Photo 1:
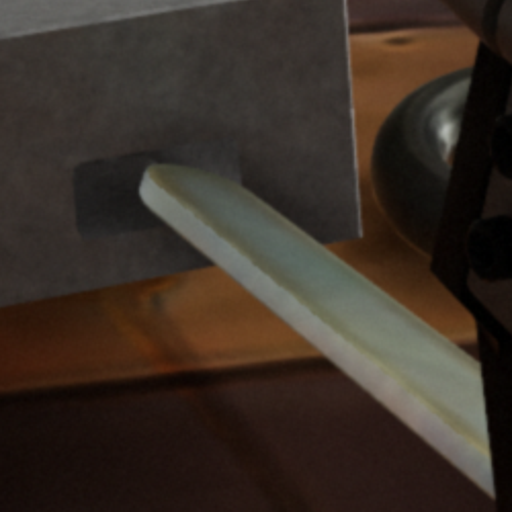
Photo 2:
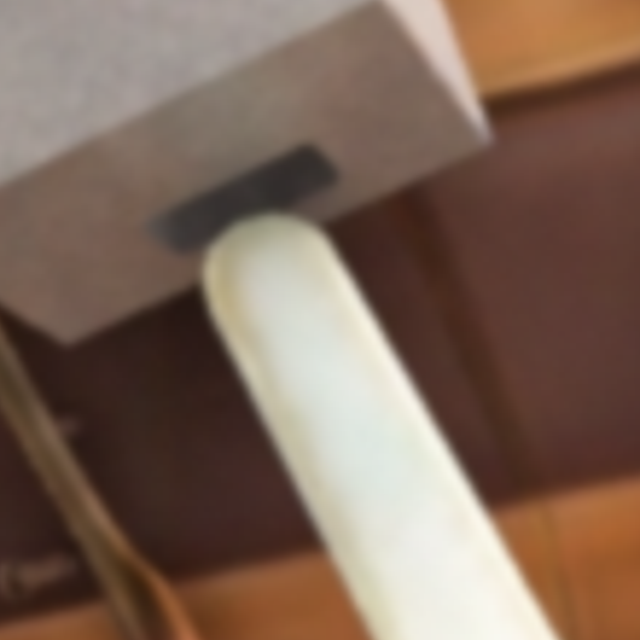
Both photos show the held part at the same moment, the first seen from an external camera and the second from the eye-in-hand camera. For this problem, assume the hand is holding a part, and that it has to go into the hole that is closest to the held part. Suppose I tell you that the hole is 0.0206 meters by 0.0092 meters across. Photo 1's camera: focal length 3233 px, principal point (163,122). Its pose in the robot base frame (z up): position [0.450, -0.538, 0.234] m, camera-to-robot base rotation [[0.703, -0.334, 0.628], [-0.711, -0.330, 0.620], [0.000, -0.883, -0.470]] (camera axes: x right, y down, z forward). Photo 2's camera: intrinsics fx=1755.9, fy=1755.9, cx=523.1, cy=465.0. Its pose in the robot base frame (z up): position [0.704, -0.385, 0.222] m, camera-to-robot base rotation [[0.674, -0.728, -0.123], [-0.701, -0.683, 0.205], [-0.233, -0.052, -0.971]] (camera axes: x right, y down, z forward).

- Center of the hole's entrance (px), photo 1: (158,187)
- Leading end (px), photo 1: (170,176)
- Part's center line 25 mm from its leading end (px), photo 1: (283,265)
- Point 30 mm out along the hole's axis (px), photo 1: (258,251)
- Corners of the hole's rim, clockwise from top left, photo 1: (71,164), (237,135), (243,210), (78,241)
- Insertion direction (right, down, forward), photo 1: [-0.36, -0.21, 0.91]
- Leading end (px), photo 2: (242,226)
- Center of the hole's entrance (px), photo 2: (243,201)
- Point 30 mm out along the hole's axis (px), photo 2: (317,450)
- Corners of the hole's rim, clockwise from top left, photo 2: (136,224), (311,140), (347,178), (179,258)
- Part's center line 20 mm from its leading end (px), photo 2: (331,389)
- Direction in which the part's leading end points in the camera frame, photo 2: [-0.48, -0.85, 0.20]
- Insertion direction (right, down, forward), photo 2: [-0.30, -0.88, 0.37]
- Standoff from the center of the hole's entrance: 0.004 m
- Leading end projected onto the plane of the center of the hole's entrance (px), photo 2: (232,192)
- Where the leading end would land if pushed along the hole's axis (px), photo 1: (156,168)
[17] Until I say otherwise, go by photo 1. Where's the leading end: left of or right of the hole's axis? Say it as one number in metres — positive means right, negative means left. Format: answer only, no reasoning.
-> 0.000
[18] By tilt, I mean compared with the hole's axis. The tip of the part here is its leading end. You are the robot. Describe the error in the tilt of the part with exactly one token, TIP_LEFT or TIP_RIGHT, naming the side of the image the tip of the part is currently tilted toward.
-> TIP_LEFT
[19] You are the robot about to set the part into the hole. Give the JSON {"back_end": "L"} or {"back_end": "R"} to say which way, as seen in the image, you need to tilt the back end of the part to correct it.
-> {"back_end": "L"}
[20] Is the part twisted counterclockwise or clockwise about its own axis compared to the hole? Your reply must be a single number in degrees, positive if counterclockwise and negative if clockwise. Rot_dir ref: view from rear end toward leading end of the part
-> -19
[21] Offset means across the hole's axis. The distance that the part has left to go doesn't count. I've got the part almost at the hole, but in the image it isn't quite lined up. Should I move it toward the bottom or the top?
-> bottom
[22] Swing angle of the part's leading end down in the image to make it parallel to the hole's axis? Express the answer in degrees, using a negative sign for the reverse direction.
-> 11
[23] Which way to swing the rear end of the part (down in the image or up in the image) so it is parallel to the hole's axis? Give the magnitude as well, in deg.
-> Up, 11 degrees
